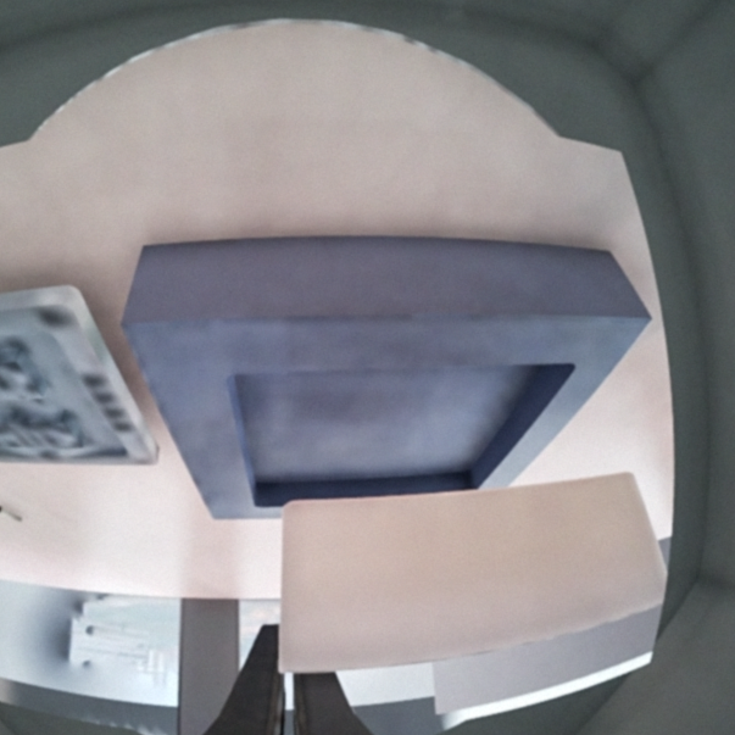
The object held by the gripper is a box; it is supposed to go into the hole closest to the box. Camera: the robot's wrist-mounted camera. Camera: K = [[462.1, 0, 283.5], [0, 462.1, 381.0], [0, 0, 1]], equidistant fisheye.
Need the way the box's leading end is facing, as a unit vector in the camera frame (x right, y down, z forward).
[-0.01, -0.81, 0.58]
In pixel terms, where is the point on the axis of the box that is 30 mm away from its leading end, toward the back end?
[446, 648]
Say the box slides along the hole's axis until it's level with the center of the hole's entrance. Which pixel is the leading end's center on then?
[419, 453]
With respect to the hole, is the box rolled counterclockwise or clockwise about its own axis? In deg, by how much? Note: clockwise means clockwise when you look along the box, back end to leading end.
0 deg
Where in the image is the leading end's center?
[434, 544]
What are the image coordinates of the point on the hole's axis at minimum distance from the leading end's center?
[401, 546]
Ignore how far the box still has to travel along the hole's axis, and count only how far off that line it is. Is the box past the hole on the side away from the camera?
Yes
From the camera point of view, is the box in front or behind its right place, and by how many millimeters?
Behind, 4 mm
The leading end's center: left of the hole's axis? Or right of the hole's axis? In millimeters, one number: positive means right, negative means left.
9
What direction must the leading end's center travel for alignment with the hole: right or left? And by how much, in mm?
Left, 9 mm
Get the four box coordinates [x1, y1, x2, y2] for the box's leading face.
[281, 467, 637, 581]
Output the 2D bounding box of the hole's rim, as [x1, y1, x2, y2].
[224, 363, 579, 507]
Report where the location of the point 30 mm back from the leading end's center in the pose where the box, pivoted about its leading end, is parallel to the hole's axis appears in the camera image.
[447, 648]
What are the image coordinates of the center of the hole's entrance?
[388, 453]
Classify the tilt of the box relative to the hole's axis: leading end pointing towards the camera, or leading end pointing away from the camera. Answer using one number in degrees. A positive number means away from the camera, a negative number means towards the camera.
1
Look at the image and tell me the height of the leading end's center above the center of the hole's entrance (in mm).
29 mm
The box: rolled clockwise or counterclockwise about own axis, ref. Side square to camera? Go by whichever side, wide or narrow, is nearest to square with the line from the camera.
Clockwise
